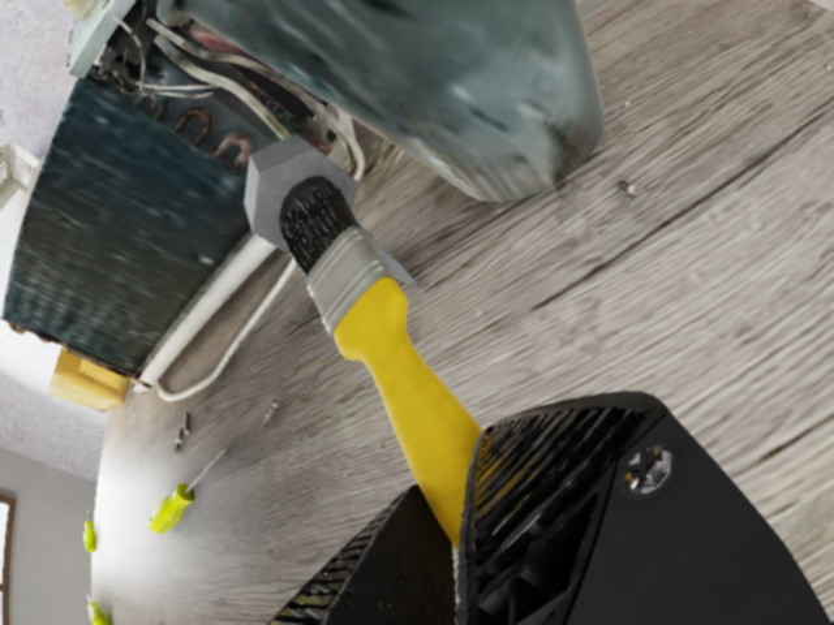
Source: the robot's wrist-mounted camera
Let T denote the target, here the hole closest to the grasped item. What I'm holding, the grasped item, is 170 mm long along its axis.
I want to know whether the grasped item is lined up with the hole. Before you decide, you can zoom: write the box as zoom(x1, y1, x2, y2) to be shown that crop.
zoom(140, 90, 550, 500)
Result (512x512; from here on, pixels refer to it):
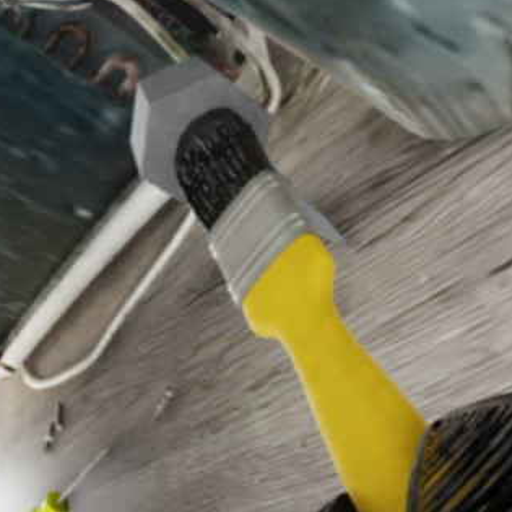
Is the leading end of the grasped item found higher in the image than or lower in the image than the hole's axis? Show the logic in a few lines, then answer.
Leading end at (212, 152), hole at (207, 145)
Gap along the axis ≈ 17.8 mm
Pushed straight in, it lands at (200, 135)
Its miss has a component of 11.4 px toward the top of the picture
Scale that way ≈ 2.72 px/mm
Offset = 11.4 / 2.72 = 4.2 mm
So: higher
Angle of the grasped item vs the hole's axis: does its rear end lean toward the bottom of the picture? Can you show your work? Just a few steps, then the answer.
Leading end at (212, 152)
50 mm back along its center line: (268, 255)
If it were straight, that would be at (263, 223)
The difference has a component of 34.3 px toward the bottom of the picture
At about 3.65 px/mm, that's 34.3 / 3.65 = 9.4 mm
Its rear end leans asin(9.4 / 50) = 11° that way, so its leading end points toward the top of the picture
So: yes
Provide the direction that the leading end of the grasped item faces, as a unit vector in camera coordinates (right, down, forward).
[-0.46, -0.67, 0.59]
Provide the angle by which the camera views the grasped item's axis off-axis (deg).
34
